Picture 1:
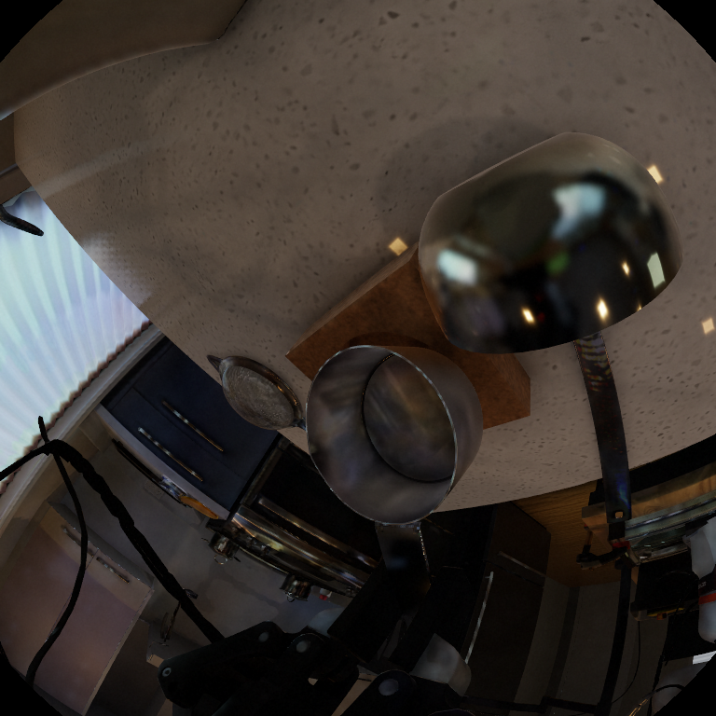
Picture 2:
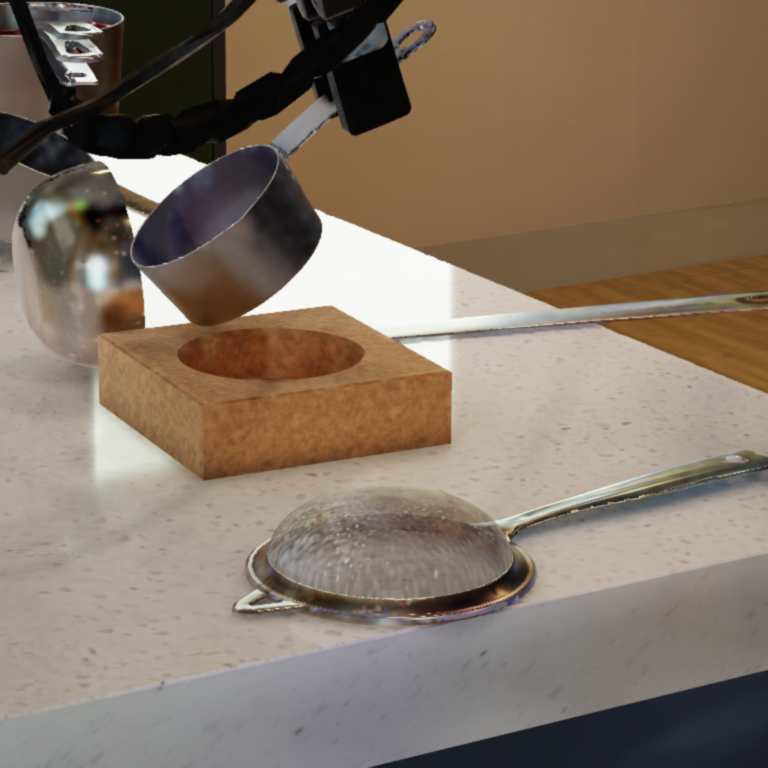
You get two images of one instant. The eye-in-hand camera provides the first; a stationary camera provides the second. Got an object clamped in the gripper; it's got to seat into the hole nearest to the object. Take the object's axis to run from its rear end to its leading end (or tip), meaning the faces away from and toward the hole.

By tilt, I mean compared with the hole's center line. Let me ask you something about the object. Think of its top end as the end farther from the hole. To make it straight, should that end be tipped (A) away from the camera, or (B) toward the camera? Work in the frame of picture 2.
A
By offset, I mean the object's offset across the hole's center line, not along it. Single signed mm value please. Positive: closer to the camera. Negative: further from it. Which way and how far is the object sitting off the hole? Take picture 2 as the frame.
-17
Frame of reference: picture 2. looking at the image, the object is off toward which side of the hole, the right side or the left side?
the left side
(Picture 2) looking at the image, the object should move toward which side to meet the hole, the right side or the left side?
the right side
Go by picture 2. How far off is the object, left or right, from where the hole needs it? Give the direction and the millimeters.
5 mm left
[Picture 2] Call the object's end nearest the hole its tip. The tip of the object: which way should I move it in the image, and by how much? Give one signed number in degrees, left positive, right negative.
35°
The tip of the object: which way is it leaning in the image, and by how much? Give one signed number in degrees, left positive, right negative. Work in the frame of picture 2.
-35°
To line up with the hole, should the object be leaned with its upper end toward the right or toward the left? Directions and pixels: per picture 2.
Its upper end should be leaned toward the right.
